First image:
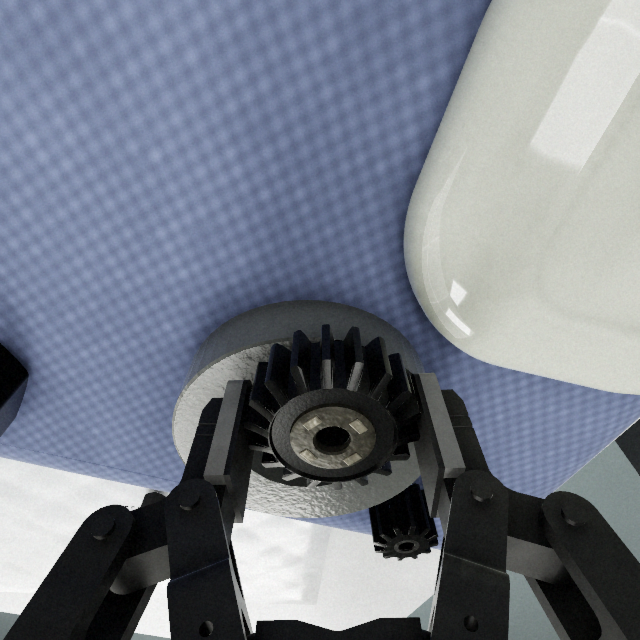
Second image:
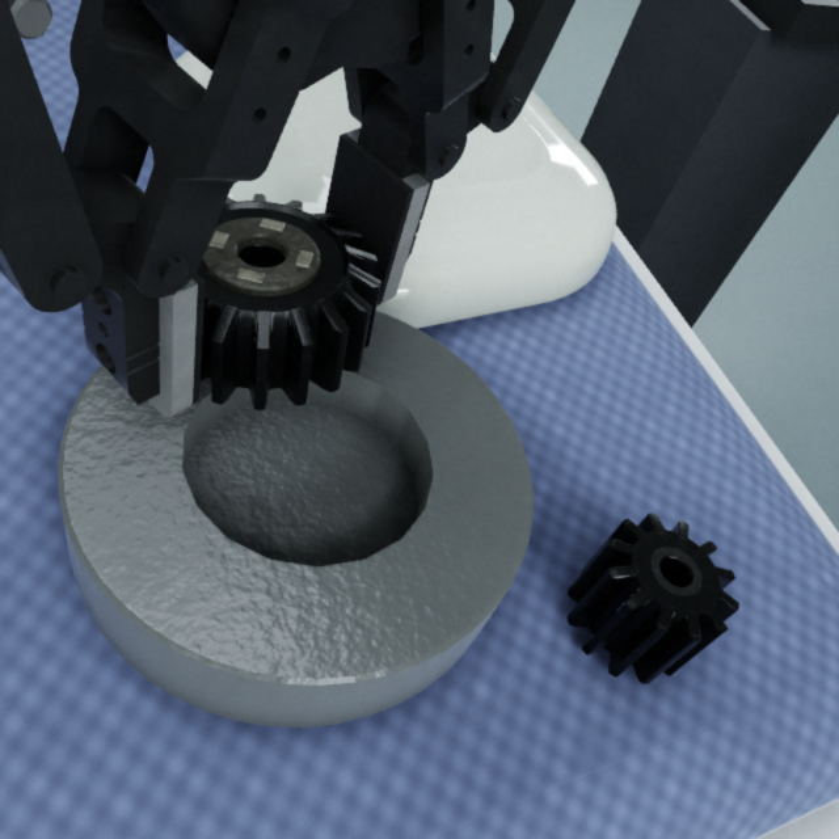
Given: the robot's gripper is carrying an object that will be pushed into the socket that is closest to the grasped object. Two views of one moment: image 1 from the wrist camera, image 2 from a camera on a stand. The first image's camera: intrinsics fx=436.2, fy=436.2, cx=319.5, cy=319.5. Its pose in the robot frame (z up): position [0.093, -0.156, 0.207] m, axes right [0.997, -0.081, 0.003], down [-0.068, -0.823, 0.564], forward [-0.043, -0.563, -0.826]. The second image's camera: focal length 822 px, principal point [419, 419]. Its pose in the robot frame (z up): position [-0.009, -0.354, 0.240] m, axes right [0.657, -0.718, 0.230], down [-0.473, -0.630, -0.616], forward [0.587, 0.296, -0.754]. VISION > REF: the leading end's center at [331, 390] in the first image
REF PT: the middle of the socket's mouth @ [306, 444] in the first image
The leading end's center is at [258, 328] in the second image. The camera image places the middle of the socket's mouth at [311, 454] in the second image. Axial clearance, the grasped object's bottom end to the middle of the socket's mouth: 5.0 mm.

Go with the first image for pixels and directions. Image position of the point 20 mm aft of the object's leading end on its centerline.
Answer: [332, 434]
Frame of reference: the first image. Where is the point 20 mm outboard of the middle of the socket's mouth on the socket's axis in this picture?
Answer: [304, 490]
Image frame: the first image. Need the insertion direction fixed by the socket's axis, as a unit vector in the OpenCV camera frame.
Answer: [0.00, -0.56, 0.83]
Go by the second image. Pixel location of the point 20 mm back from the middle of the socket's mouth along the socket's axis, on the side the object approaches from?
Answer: [324, 395]
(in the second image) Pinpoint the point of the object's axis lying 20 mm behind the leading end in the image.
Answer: [261, 259]
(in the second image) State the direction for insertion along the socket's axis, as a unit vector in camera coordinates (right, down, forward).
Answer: [-0.23, 0.62, 0.75]
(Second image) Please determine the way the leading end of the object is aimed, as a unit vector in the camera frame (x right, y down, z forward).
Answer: [-0.18, 0.65, 0.73]
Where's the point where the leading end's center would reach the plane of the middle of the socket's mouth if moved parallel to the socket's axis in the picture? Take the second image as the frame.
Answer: [256, 342]
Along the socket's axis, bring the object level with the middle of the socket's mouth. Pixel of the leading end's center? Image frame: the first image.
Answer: [331, 380]
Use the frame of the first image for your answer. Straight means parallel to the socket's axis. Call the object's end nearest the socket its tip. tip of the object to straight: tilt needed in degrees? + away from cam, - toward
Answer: -4°
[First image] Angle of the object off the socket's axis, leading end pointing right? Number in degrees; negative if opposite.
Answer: +1
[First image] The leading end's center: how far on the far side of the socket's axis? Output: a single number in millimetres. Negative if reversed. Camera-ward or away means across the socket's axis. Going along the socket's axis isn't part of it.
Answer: -32.9
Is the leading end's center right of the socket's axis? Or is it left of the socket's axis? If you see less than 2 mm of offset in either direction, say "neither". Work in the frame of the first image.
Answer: right
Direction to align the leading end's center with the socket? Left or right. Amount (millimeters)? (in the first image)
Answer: left, 9.0 mm
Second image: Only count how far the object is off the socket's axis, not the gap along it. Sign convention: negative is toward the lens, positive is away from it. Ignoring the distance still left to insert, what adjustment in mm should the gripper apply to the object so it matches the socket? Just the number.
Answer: -30.0
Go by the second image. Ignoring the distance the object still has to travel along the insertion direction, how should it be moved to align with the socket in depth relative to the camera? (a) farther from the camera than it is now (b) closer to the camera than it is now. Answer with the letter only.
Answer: b
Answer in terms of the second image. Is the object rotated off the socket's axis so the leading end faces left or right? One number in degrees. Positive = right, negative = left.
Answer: +3
